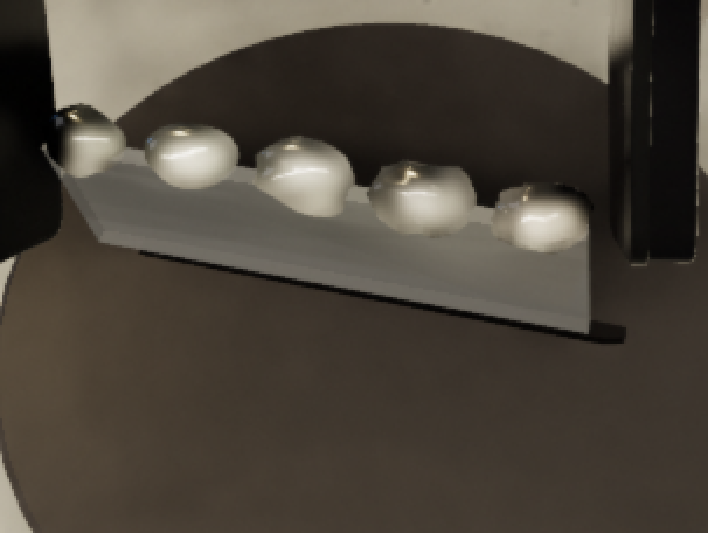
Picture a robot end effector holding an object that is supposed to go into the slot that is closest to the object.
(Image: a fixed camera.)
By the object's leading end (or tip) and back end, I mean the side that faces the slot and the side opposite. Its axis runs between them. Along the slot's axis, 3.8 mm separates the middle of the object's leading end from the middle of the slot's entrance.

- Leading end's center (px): [335, 280]
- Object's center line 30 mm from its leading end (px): [312, 186]
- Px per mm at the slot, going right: 6.5
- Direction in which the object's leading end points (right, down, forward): [0.08, 0.47, 0.88]
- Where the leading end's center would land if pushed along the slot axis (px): [337, 292]
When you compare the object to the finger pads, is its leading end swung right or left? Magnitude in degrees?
Left, 4°
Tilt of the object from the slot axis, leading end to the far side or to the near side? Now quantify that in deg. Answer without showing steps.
Far side, 8°
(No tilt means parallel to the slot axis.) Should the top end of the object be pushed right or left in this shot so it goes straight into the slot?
Right.
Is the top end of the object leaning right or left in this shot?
Left.
